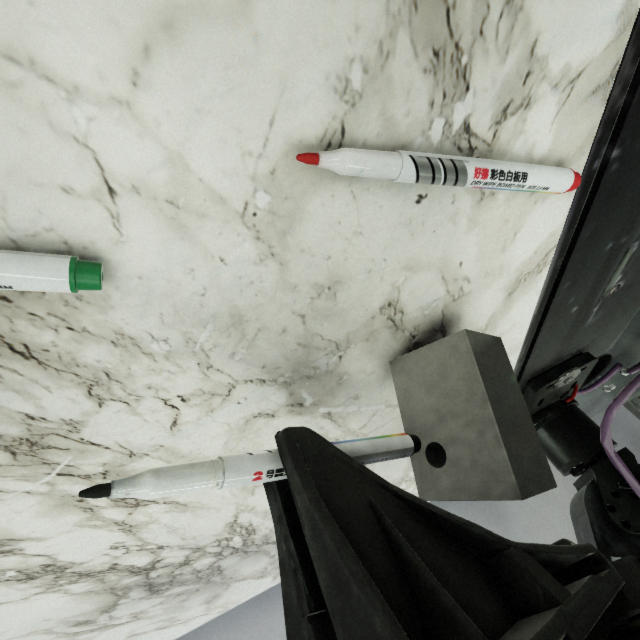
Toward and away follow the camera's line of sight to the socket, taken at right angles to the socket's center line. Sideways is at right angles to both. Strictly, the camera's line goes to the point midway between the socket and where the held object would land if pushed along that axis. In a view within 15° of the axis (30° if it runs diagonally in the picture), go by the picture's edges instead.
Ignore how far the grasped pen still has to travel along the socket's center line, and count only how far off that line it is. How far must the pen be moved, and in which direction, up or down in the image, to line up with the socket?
7 mm down
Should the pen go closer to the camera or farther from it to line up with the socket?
Farther
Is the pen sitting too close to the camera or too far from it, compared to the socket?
Too close
